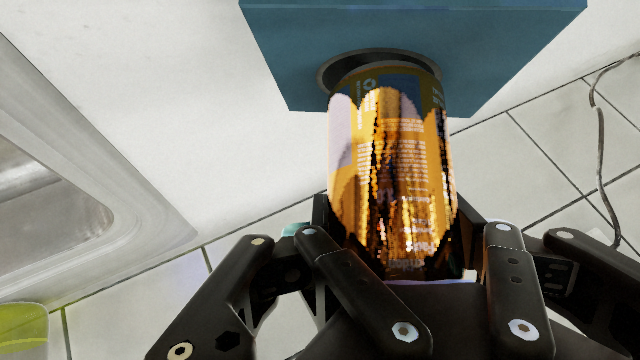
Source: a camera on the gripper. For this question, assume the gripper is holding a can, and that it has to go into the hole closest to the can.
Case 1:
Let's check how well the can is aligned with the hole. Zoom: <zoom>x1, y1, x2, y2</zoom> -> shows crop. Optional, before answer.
<zoom>240, 0, 570, 330</zoom>
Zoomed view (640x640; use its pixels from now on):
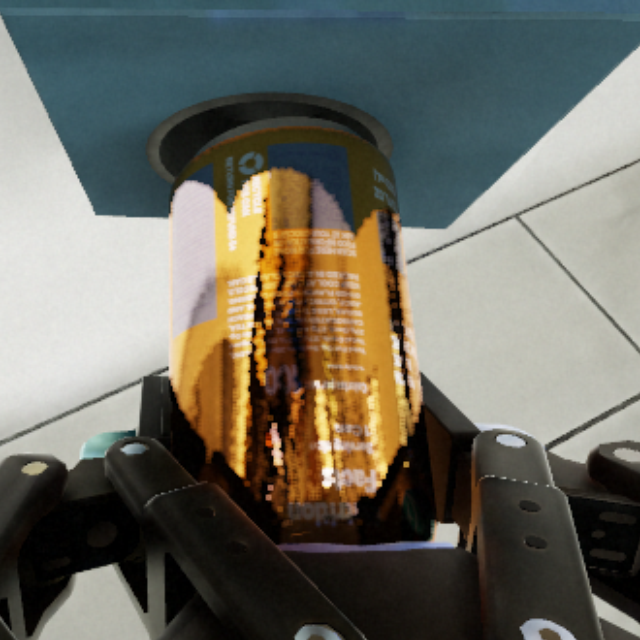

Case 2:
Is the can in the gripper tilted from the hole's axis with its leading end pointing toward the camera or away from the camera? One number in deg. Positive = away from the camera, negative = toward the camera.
8

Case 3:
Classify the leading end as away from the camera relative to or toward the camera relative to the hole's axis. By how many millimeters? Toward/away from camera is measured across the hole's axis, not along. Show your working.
Leading end at (276,173), hole at (265,158)
Gap along the axis ≈ 6.0 mm
Pushed straight in, it lands at (277,151)
Its miss has a component of 6.9 px toward the camera
Scale that way ≈ 1.7 px/mm
Offset = 6.9 / 1.7 = 4.1 mm
So: Toward, 4.1 mm
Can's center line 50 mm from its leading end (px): (288,352)
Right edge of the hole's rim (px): (376,158)
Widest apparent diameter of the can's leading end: 190 px
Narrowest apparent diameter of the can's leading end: 102 px
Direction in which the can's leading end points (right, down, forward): [0.00, -0.96, 0.30]
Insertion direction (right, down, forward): [0.07, -0.99, 0.15]
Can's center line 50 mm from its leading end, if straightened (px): (268,358)
